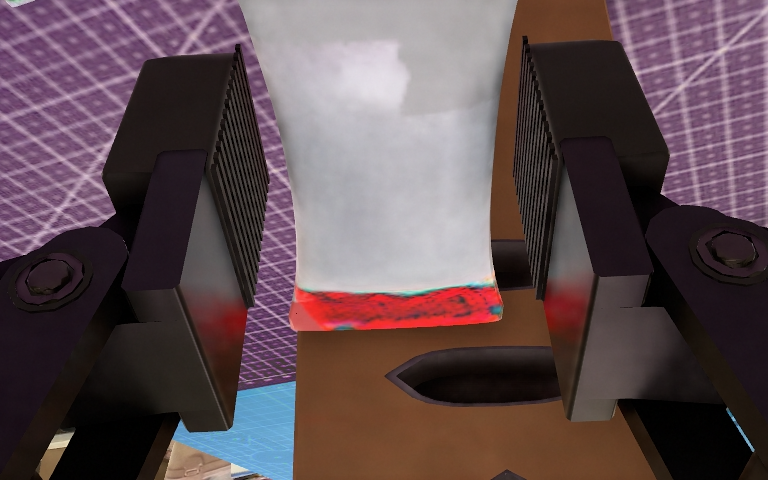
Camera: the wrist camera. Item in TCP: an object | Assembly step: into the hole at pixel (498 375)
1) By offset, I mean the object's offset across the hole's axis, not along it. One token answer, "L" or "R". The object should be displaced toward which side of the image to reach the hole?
R
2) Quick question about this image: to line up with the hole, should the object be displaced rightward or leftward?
It should be displaced rightward.
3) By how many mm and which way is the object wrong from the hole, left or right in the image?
15 mm left
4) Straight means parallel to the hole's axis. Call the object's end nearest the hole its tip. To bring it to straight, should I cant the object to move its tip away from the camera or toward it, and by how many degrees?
Tip away from the camera, 10°
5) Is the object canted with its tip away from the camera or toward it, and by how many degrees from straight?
Tip toward the camera, 10°
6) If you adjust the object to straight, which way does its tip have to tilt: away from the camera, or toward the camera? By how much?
Away from the camera, 10 degrees
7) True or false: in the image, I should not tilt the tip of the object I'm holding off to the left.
False
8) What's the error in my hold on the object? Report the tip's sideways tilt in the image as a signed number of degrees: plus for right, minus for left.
3°
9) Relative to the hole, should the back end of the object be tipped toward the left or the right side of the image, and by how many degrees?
Toward the right side, 3 degrees
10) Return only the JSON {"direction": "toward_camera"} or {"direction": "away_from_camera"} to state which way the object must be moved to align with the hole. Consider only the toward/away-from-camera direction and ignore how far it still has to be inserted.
{"direction": "away_from_camera"}
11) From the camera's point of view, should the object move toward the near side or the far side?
Toward the far side.
